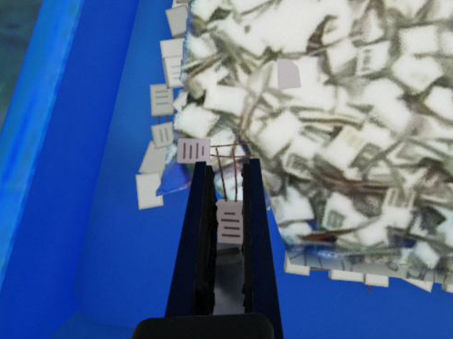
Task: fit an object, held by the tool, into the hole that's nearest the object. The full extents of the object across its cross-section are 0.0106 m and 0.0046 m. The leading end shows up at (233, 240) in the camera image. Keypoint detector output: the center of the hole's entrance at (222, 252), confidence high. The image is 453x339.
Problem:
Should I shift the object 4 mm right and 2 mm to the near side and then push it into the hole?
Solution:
Not yet. That move goes the wrong way. Swing the object's tail end 10° to the far side, pivoting on its leading end. Roll it 23° counterclockwise, as seen from its tail end. Shift the object 4 mm left and 2 mm to the near side. Then push it straight in.

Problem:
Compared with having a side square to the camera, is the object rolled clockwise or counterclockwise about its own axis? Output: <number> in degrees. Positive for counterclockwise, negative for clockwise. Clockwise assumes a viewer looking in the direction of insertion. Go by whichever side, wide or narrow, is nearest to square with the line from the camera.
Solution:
-17

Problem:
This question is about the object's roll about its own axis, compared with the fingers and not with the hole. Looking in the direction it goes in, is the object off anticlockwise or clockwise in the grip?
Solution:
clockwise

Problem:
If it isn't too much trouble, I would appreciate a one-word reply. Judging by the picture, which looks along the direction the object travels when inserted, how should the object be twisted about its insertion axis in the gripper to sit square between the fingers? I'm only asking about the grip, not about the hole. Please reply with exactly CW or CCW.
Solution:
CCW
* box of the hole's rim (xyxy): [203, 246, 241, 258]
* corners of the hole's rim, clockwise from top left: (203, 251), (238, 246), (241, 253), (205, 258)
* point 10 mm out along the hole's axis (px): (220, 223)
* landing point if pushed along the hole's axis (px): (233, 249)
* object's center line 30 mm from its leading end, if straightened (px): (227, 156)
